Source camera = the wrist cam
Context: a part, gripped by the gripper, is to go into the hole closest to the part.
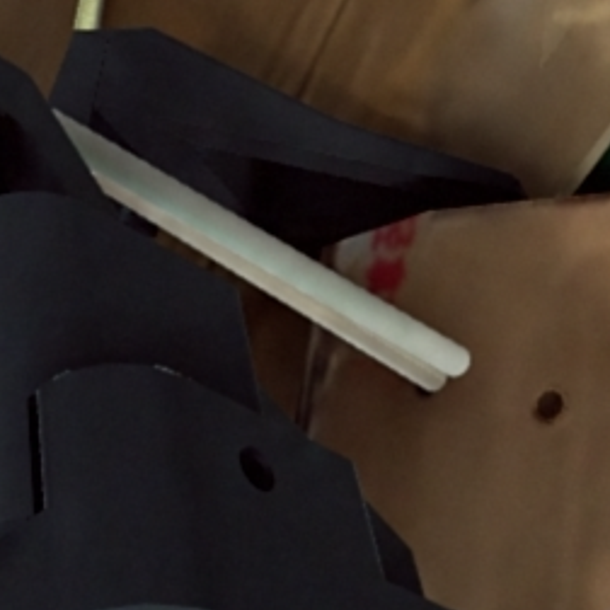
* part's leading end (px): (459, 363)
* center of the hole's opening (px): (550, 404)
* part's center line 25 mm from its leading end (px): (350, 300)
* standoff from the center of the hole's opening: 11.2 mm
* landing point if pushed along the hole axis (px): (503, 385)
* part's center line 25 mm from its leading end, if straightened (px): (353, 310)
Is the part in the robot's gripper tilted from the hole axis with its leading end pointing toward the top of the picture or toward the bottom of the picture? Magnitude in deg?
2 deg down
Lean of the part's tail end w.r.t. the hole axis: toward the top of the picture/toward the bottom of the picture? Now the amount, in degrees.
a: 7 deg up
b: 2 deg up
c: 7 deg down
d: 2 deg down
b
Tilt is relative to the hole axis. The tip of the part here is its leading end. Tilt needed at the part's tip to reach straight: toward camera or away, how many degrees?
Away, 3°
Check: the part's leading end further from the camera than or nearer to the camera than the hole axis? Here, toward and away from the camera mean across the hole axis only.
further
